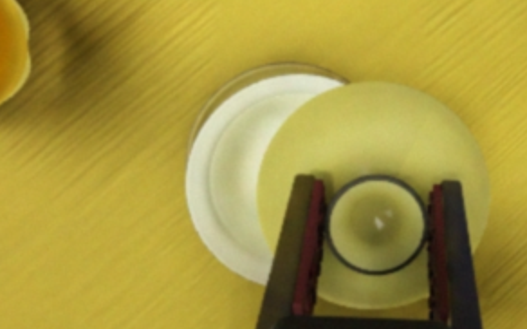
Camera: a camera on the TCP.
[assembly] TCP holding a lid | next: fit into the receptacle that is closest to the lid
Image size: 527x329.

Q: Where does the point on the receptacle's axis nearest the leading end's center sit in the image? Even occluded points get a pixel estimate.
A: (318, 222)

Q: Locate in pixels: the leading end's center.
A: (374, 199)

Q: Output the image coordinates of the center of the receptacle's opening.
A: (302, 185)

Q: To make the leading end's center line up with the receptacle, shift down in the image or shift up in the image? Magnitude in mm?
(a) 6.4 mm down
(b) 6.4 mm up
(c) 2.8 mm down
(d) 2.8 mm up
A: a

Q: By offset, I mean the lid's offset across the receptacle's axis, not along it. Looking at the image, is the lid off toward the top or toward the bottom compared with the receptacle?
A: It's off toward the top of the image.

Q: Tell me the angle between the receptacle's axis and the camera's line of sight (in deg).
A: 14°

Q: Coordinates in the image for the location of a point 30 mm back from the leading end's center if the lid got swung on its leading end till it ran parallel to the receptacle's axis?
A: (399, 226)

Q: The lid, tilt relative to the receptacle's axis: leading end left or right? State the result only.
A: right

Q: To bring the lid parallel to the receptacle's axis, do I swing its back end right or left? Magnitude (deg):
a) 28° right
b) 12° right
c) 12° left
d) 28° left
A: b

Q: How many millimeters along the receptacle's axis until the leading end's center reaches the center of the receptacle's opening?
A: Hard to tell when looking along the axis: about 39 to 62 mm. A look from the side would settle it.

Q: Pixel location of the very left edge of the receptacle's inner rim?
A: (190, 192)

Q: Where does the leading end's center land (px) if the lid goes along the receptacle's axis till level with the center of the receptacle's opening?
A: (346, 168)

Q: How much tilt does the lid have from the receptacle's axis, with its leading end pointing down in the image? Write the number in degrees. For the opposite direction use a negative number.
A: 1

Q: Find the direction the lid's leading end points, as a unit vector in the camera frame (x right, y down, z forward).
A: [-0.05, -0.20, 0.98]

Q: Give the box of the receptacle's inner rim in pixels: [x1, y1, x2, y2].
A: [190, 78, 404, 284]

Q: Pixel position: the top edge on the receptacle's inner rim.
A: (298, 77)

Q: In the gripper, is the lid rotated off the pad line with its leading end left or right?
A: left

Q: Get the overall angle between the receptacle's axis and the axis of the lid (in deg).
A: 12°
